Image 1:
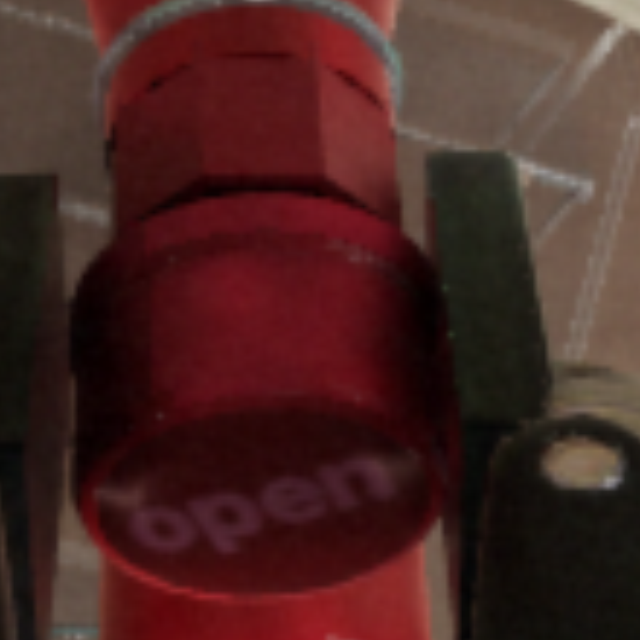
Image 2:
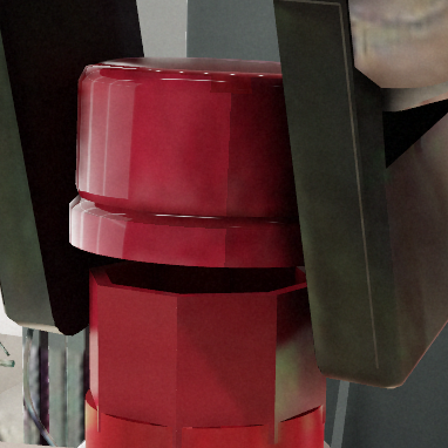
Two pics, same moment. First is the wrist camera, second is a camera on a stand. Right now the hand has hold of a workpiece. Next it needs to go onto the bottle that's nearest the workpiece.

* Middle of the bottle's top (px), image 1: (256, 271)
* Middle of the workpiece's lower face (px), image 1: (257, 314)
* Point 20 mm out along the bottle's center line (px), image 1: (267, 486)
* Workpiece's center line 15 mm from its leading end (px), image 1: (262, 479)
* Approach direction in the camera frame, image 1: [-0.08, -0.65, 0.75]
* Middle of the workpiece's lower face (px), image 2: (217, 243)
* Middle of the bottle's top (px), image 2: (207, 274)
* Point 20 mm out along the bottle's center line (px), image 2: (209, 70)
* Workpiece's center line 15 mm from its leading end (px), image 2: (222, 91)
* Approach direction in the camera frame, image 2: [-0.02, 0.98, 0.18]
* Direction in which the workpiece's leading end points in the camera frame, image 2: [-0.04, 0.98, 0.17]
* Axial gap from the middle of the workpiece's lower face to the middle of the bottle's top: 0.0029 m
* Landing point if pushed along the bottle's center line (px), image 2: (217, 272)
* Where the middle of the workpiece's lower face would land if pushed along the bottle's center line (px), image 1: (256, 285)
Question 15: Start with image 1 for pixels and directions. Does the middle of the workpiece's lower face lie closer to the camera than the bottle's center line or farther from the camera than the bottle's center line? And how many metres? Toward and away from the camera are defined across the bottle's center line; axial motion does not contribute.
Farther, 0.0018 m
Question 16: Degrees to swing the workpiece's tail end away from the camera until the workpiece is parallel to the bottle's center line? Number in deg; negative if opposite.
-1
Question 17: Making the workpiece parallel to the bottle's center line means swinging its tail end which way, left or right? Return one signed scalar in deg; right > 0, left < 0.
1
